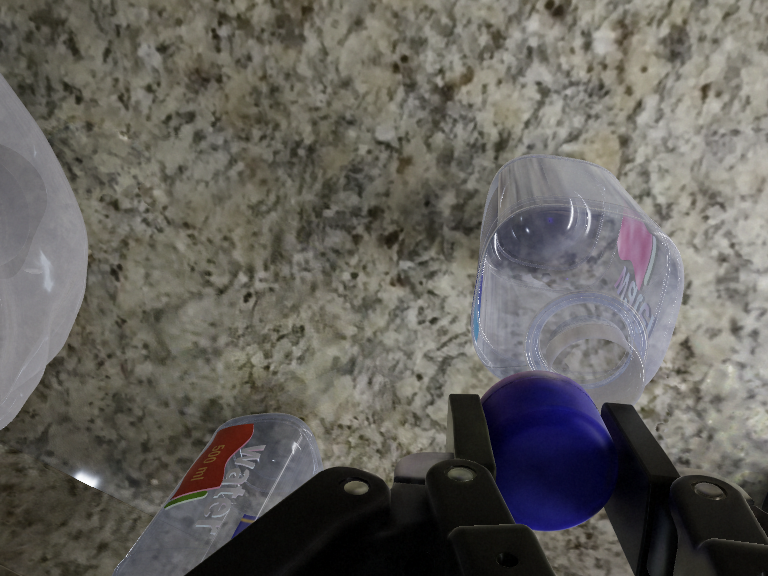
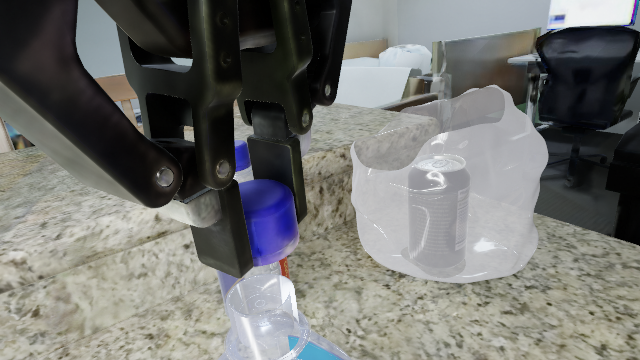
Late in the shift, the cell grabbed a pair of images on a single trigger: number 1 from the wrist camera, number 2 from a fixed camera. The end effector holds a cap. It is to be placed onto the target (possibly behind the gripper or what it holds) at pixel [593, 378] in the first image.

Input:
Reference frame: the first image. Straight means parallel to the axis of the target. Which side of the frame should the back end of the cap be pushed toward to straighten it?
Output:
Left

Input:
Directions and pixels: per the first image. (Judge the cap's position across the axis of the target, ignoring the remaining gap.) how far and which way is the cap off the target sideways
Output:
16 mm left

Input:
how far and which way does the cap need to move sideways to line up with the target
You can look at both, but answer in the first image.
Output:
16 mm right

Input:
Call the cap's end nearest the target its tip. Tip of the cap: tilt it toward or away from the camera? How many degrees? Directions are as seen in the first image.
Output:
Toward, 2°

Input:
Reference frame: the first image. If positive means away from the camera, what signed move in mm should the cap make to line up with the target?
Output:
-5 mm
